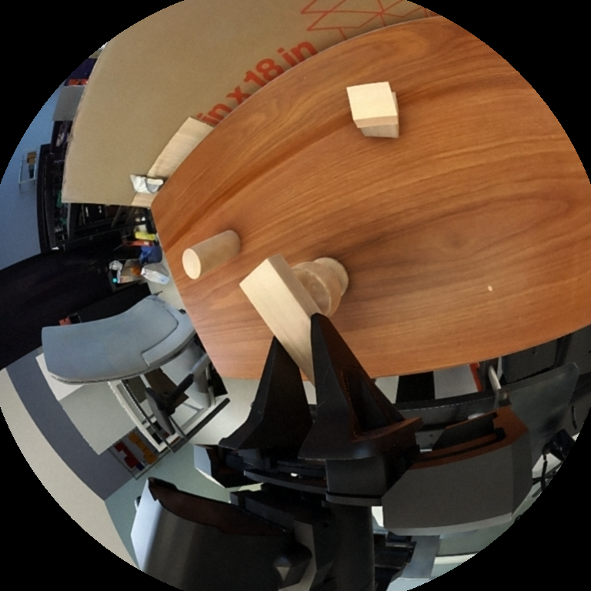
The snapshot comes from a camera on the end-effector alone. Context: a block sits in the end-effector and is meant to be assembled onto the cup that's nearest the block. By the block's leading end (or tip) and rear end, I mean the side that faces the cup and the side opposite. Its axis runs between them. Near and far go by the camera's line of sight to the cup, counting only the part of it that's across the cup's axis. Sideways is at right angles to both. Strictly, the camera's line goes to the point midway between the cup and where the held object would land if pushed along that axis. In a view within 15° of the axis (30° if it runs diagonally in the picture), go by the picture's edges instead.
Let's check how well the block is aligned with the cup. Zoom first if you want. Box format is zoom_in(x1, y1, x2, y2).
zoom_in(240, 220, 420, 400)
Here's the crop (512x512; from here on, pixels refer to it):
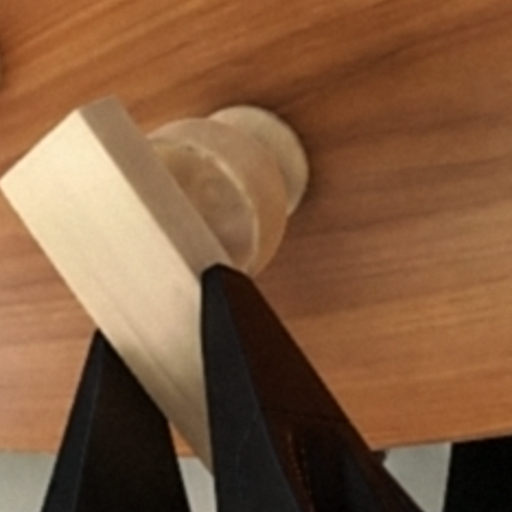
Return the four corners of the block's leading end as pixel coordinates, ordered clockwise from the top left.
(35, 162), (115, 92), (347, 428), (249, 458)
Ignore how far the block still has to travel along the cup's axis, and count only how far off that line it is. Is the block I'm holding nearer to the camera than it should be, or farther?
It's nearer than it should be.
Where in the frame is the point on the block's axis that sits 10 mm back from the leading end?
(170, 318)
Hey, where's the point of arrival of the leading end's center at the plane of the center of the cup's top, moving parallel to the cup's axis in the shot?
(221, 262)
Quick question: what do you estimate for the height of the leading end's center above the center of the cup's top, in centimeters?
1.86
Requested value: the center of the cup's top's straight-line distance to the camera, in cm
15.5 cm
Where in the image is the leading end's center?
(190, 295)
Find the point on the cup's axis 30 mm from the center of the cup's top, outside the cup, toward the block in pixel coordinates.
(109, 279)
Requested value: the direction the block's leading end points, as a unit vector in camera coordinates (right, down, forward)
[0.46, -0.36, 0.81]
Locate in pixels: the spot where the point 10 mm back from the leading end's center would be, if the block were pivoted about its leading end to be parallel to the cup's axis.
(170, 317)
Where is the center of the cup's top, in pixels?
(172, 228)
